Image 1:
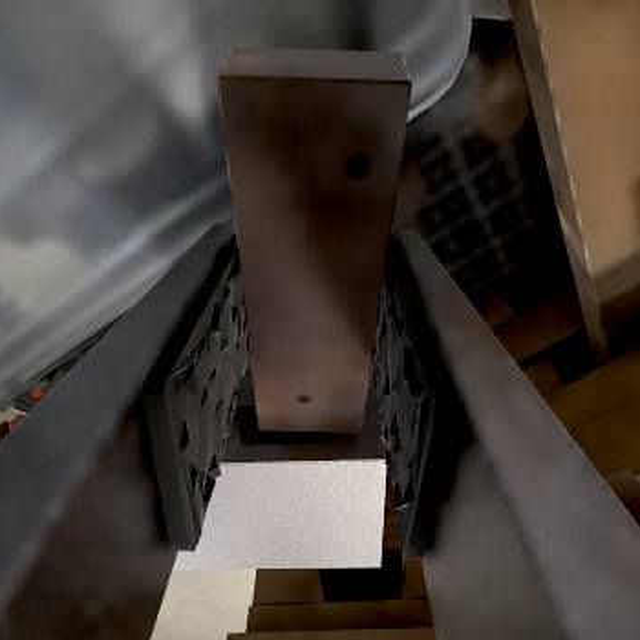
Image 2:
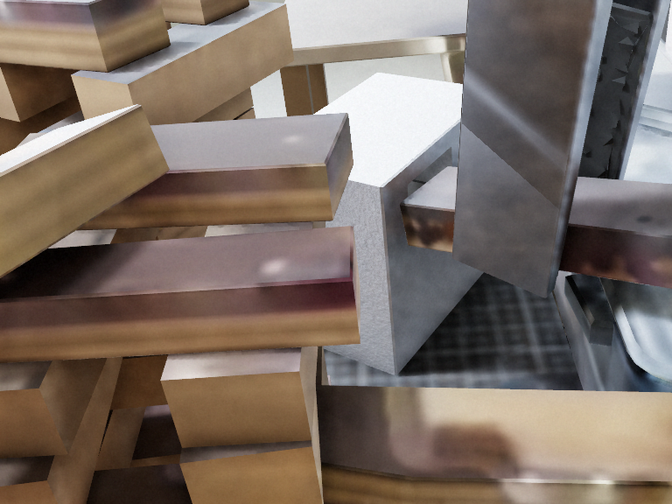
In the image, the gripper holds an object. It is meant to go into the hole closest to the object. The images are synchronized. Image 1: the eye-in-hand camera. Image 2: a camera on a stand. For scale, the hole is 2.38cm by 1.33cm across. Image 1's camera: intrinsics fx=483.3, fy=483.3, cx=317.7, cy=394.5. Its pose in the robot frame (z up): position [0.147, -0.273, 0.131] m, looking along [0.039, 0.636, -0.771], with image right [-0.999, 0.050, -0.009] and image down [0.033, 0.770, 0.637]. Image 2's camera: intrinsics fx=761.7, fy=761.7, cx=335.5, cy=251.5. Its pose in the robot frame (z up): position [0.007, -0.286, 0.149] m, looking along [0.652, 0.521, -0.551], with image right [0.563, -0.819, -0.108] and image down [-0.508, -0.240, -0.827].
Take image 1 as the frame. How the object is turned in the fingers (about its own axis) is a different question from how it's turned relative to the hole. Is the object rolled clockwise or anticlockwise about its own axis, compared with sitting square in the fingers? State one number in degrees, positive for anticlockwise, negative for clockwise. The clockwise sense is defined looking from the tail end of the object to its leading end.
0

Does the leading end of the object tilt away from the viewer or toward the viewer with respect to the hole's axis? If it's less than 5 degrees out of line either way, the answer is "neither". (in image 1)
away

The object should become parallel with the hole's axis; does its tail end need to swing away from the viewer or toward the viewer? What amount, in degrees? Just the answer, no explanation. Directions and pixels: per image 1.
away, 10 degrees

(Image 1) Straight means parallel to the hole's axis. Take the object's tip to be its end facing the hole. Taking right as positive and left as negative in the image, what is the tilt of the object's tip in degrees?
-3°

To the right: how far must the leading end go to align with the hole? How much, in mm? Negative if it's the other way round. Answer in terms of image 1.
-7.5
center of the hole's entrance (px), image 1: [279, 424]
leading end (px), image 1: [311, 411]
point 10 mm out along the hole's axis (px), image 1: [274, 390]
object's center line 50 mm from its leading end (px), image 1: [313, 197]
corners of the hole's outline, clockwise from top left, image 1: [232, 406], [331, 403], [331, 443], [222, 446]
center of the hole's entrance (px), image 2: [431, 187]
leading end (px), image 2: [427, 205]
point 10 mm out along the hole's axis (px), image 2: [465, 195]
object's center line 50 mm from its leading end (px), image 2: [621, 228]
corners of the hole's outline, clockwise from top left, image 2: [407, 185], [451, 145], [452, 189], [410, 230]
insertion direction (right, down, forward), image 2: [-0.82, -0.24, 0.52]
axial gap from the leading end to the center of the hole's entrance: 3.0 mm
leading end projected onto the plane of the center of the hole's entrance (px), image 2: [417, 202]
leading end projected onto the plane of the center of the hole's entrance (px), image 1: [311, 421]
